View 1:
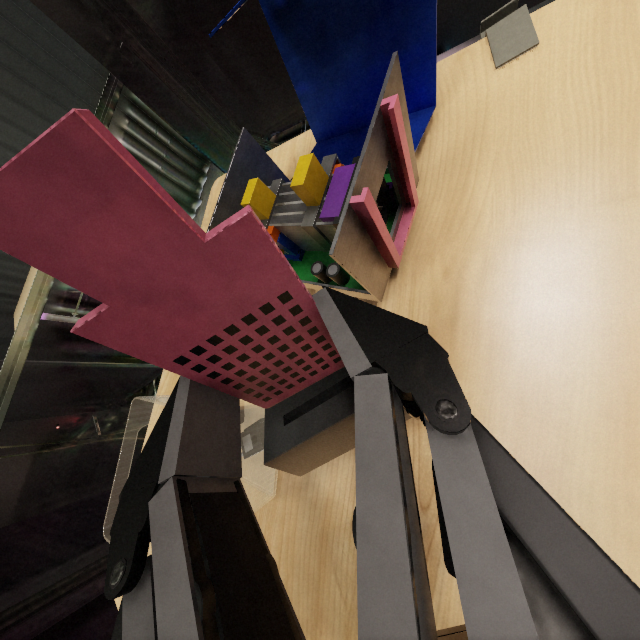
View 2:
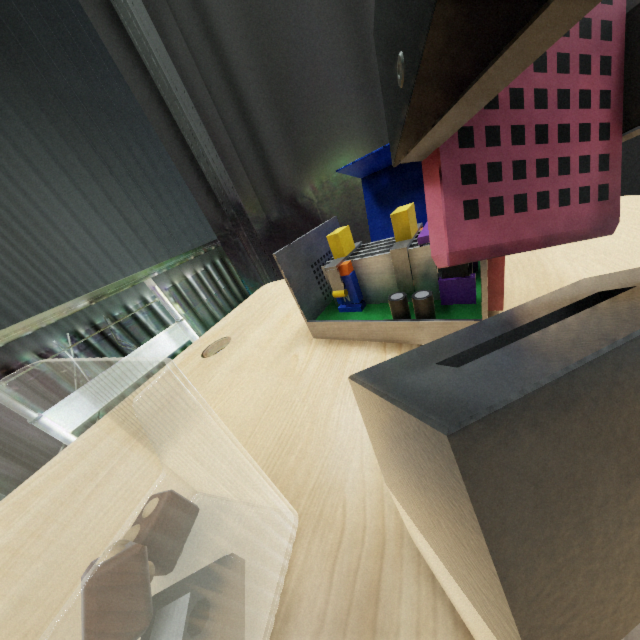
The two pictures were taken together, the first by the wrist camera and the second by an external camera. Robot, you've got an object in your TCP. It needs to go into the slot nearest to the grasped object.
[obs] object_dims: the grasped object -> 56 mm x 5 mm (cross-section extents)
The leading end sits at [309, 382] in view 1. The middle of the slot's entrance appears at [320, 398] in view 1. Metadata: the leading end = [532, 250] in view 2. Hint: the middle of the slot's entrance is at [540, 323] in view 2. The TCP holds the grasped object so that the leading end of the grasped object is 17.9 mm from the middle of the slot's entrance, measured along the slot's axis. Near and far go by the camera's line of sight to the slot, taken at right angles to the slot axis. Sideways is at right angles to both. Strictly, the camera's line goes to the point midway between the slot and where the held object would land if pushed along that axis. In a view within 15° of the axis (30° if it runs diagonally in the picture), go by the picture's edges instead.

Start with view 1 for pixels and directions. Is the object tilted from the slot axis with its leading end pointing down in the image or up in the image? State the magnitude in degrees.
1° up
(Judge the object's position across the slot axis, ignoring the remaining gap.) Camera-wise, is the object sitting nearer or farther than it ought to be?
nearer
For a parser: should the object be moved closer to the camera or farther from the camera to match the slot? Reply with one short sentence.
It should be moved farther from the camera.
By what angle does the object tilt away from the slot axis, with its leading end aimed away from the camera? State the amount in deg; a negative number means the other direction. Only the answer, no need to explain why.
14
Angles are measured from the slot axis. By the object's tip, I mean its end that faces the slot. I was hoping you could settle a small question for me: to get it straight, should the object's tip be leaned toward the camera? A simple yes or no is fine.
Yes
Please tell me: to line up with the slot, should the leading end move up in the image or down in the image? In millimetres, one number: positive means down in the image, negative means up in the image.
4
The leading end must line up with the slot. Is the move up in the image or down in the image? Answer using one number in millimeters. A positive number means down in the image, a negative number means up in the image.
4
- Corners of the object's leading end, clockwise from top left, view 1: [268, 402], [351, 355], [354, 361], [269, 409]
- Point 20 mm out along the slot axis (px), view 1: [300, 384]
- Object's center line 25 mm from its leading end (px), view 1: [286, 365]
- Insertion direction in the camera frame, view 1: [0.56, 0.62, 0.56]
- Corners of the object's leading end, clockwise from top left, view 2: [435, 269], [593, 238], [616, 234], [450, 266]
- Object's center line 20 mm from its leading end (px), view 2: [529, 164]
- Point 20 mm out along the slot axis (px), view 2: [511, 248]
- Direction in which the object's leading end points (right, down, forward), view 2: [0.18, 0.97, 0.16]
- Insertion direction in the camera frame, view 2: [0.34, 0.94, -0.02]
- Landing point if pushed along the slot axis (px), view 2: [557, 316]
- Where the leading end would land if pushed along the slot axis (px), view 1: [327, 395]
